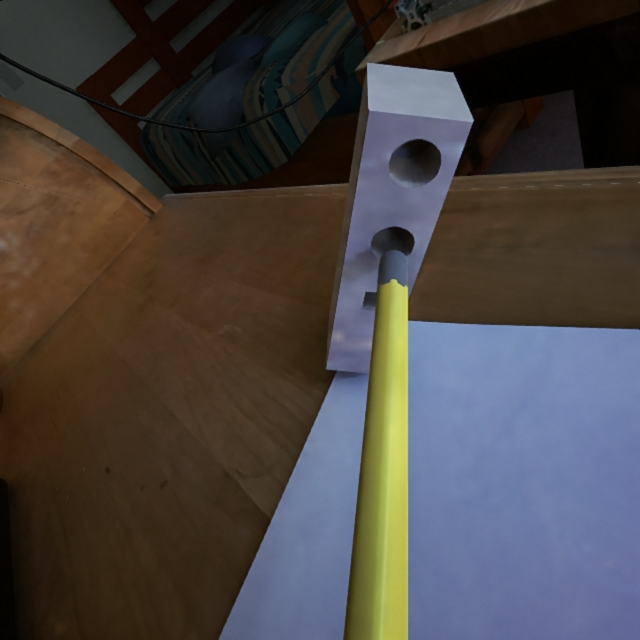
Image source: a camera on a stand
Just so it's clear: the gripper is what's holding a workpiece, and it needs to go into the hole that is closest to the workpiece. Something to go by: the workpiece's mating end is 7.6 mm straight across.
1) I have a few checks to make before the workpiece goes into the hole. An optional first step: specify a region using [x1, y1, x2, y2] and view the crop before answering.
[270, 140, 470, 340]
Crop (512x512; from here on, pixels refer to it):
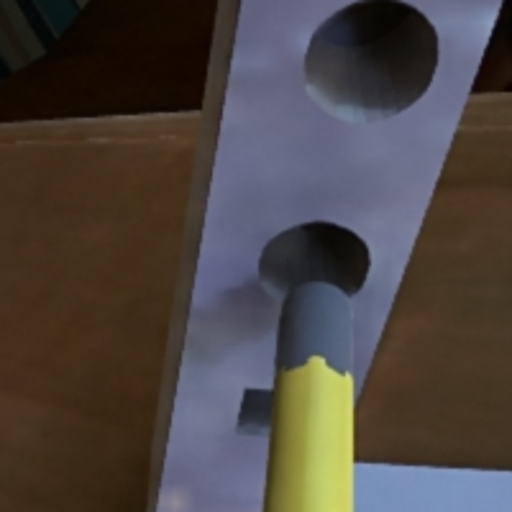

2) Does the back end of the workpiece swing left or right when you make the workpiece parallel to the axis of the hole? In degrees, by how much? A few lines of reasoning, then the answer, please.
Leading end at (316,309)
20 mm back along its center line: (310,428)
If it were straight, that would be at (328,455)
The difference has a component of 15.2 px left
At about 11.39 px/mm, that's 15.2 / 11.39 = 1.3 mm
Its back end leans asin(1.3 / 20) = 4° that way, so its leading end points right
=> 4 deg right

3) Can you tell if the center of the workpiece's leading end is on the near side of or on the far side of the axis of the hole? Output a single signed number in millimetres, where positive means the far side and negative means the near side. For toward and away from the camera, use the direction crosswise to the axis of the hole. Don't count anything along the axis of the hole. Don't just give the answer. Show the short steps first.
Leading end at (316,309), hole at (313,267)
Gap along the axis ≈ 7.5 mm
Pushed straight in, it lands at (312,263)
Its miss has a component of 3.8 px to the near side
Scale that way ≈ 7.33 px/mm
Offset = 3.8 / 7.33 = 0.5 mm
=> -0.5

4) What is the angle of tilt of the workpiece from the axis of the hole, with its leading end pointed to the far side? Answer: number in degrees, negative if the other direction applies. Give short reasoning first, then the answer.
If it were straight, the workpiece would be seen about 41° from end-on
It's seen about 31° from end-on
Its back end leans 41 - 31 = 10° to the near side, so its leading end points to the far side
=> 10

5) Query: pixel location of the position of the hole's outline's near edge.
(309,221)

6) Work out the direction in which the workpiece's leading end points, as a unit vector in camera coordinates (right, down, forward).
[0.17, -0.64, 0.75]

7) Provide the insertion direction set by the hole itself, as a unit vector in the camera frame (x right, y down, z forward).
[0.07, -0.76, 0.65]

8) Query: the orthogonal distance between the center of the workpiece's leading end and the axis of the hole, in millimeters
0.5
